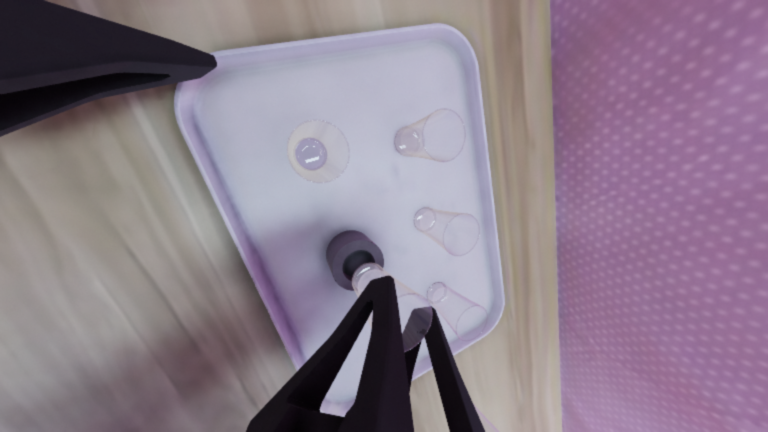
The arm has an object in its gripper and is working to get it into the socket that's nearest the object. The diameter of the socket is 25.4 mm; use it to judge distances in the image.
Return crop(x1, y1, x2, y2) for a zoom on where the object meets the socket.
crop(290, 230, 410, 350)
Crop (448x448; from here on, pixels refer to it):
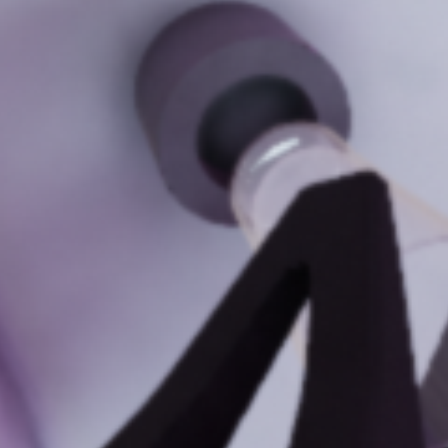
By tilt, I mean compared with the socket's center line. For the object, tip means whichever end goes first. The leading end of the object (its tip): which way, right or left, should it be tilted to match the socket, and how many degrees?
Right, 2°
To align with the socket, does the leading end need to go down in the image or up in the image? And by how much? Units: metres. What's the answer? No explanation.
Up, 0.0027 m
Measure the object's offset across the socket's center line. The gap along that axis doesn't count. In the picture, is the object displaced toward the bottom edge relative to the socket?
Yes
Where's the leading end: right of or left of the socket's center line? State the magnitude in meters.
Right, 0.0016 m
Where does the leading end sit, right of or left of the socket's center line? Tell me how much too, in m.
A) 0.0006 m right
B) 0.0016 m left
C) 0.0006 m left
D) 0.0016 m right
D
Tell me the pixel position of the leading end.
(289, 179)
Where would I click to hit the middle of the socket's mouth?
(258, 135)
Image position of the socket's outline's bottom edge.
(259, 192)
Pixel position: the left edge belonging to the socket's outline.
(196, 145)
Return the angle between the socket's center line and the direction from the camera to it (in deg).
28°
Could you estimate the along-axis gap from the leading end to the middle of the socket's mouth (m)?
0.0154 m
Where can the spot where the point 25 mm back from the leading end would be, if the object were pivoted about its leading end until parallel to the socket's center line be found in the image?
(336, 245)
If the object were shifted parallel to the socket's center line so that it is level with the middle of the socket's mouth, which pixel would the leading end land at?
(266, 146)
